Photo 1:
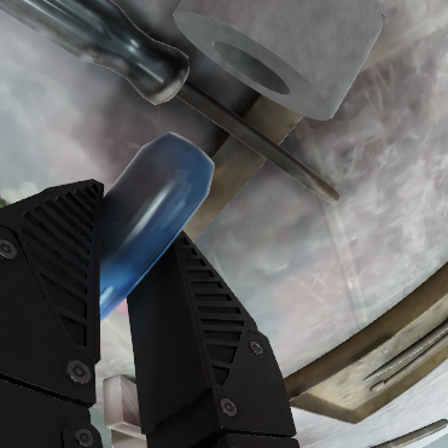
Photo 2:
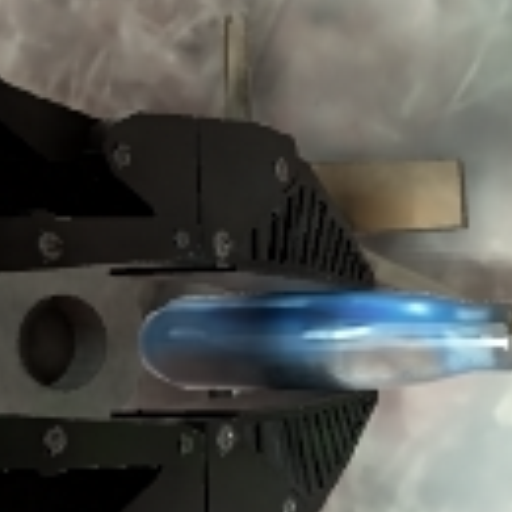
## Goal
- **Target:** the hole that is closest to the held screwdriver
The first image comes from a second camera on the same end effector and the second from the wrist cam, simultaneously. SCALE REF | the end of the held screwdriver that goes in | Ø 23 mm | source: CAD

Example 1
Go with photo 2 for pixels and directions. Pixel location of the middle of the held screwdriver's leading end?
[155, 343]
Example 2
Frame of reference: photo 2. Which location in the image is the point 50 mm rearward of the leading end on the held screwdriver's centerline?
[342, 341]
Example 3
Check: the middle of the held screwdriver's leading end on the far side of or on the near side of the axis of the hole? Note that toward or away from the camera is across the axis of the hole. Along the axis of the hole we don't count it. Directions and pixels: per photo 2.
Far side
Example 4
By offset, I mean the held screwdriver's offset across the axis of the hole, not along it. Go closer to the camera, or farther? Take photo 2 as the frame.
Closer.
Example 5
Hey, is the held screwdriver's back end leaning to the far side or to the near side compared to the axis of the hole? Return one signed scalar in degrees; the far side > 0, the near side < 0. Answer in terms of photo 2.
9
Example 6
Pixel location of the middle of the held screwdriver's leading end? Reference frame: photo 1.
[195, 144]
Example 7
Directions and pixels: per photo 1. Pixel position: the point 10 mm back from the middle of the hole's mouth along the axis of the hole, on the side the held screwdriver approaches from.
[231, 98]
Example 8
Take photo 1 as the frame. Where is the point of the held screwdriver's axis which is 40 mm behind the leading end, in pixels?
[116, 246]
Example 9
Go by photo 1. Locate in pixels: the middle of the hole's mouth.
[250, 68]
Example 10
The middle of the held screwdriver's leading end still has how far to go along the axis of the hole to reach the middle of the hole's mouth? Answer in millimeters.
26 mm
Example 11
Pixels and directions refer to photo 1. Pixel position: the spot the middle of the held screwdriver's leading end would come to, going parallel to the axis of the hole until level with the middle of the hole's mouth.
[246, 67]
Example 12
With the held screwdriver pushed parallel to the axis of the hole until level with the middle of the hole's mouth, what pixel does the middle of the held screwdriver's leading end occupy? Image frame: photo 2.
[75, 343]
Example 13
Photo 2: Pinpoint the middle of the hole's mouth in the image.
[65, 342]
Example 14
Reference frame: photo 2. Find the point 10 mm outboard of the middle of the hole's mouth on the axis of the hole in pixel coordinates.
[95, 343]
